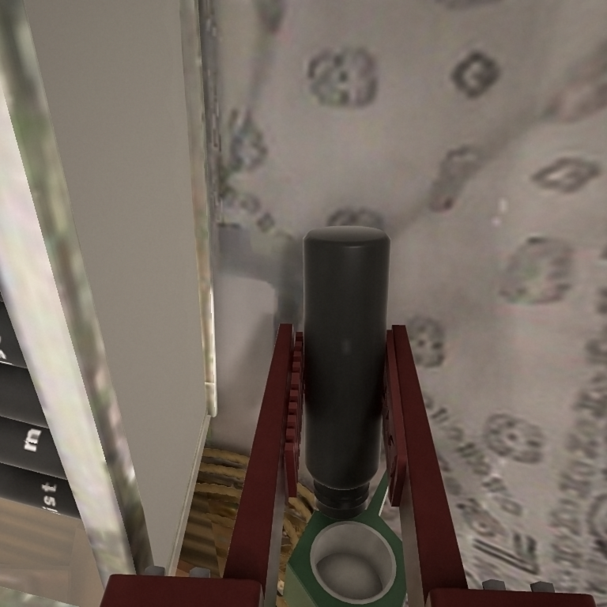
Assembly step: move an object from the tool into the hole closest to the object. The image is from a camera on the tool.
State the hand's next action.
Swing the object's rear end 9° right and 12° closer to the camera, pivoting on its leading end. Shift the object 8 mm right and 12 mm closer to the camera. Then guide it straight in.
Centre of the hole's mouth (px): (353, 559)
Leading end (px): (340, 502)
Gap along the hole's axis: 8 mm
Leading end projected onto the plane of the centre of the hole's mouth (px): (337, 517)
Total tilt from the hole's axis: 15°
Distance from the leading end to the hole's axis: 15 mm
